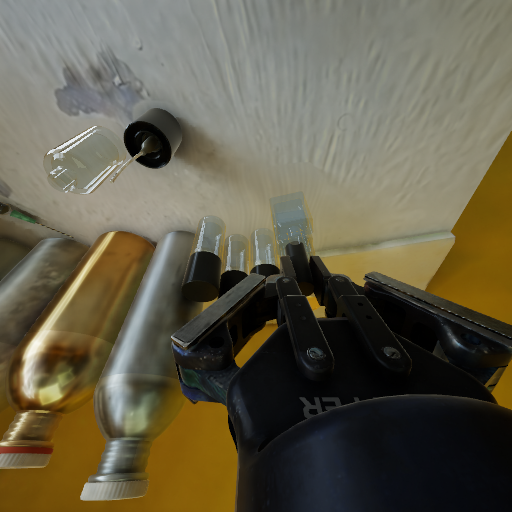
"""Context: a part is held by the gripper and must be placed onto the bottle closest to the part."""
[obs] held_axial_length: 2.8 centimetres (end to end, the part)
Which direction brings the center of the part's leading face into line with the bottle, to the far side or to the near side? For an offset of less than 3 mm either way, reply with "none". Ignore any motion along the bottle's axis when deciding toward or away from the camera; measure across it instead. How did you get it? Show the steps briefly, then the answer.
Leading end at [296, 263], bottle at [295, 239]
Gap along the axis ≈ 21.8 mm
Pushed straight on, it lands at [292, 245]
Its miss has a component of 5.1 px to the far side
Scale that way ≈ 0.82 px/mm
Offset = 5.1 / 0.82 = 6.2 mm
Answer: Near side
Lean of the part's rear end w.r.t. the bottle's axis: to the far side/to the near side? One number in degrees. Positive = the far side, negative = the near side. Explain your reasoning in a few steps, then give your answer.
If it were straight, the part would be seen about 49° from end-on
It's seen about 47° from end-on
Its rear end leans 49 - 47 = 2° to the near side, so its leading end points to the far side
Answer: -2
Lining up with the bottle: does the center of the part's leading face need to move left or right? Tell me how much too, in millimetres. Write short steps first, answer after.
Leading end at [296, 263], bottle at [295, 239]
Gap along the axis ≈ 21.8 mm
Pushed straight on, it lands at [292, 245]
Its miss has a component of 4.0 px left
Scale that way ≈ 1.15 px/mm
Offset = 4.0 / 1.15 = 3.5 mm
Answer: Right, 3.5 mm
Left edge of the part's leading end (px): [285, 265]
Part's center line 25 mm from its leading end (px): [301, 287]
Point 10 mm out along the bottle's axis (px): [297, 247]
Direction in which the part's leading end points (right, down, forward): [-0.01, -0.69, 0.72]
